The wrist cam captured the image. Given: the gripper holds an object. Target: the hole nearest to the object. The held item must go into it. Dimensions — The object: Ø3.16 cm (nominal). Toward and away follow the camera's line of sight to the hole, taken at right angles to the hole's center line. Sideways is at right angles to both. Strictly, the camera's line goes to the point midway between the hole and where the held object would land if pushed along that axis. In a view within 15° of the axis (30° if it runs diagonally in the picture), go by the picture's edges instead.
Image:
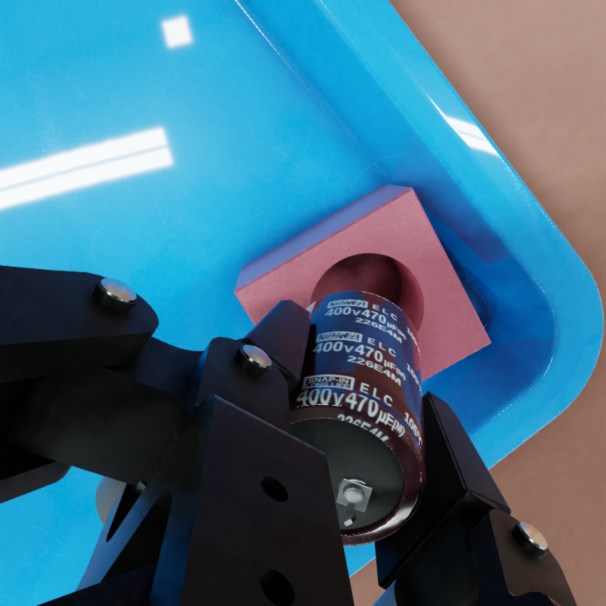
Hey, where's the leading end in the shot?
(354, 348)

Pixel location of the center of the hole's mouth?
(367, 310)

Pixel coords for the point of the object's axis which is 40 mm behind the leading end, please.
(334, 454)

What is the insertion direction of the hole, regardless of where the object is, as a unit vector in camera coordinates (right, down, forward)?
[-0.05, -0.24, 0.97]

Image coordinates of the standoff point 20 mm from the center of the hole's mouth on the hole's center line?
(380, 331)

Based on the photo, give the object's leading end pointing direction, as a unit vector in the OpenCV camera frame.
[0.18, -0.40, 0.90]

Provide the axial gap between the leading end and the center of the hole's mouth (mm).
19.5 mm

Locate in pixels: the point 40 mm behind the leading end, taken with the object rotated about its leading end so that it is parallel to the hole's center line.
(388, 423)

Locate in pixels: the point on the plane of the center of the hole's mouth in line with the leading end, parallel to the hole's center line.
(344, 325)

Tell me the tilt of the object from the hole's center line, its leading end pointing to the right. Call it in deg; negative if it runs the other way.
16

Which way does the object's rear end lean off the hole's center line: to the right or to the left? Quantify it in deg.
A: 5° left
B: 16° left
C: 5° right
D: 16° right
B

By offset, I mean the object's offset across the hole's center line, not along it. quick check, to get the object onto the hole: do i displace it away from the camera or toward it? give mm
toward the camera, 0.8 mm

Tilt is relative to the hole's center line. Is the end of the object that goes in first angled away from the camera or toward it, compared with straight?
toward

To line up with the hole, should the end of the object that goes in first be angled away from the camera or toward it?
away
